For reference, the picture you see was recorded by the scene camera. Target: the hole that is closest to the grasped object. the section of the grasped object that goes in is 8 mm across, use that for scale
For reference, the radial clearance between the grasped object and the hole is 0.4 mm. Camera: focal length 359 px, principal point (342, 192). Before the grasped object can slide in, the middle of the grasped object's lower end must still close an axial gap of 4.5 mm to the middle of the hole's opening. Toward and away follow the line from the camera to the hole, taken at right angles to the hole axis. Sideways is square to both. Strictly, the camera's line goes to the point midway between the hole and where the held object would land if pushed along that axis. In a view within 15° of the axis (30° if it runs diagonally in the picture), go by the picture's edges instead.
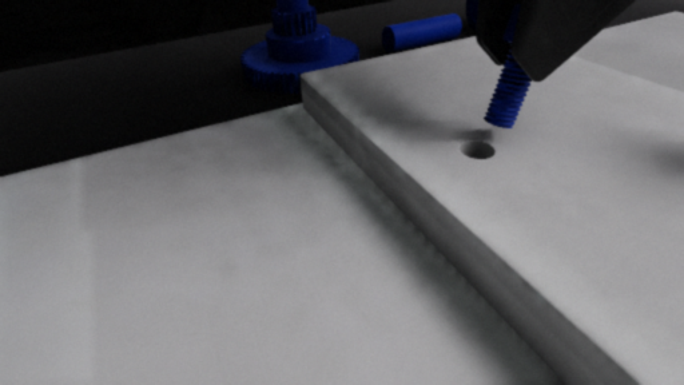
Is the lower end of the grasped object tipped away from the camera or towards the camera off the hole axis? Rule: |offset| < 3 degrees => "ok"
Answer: Towards
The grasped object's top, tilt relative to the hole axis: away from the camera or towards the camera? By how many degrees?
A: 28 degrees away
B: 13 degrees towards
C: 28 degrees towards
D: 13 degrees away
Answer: D
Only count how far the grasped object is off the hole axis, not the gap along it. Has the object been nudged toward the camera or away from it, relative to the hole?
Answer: Away from it
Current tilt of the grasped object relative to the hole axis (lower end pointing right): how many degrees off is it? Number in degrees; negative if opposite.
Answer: -6
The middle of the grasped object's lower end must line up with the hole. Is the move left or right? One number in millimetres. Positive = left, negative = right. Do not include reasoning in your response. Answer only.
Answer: +3.5
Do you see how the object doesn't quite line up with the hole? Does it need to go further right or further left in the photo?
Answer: It needs to go further left.
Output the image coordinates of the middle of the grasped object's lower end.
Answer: (498, 123)
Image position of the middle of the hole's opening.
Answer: (477, 149)
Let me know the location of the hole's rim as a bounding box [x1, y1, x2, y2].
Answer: [459, 140, 494, 158]
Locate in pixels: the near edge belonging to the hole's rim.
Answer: (474, 158)
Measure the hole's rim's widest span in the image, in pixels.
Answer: 35 px
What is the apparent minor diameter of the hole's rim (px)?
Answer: 18 px
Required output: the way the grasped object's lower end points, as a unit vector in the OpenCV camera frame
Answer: [-0.16, 0.86, 0.49]
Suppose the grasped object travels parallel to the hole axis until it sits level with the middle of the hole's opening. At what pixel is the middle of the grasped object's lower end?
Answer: (494, 137)
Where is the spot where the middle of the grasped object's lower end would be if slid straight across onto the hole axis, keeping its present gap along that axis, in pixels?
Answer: (480, 134)
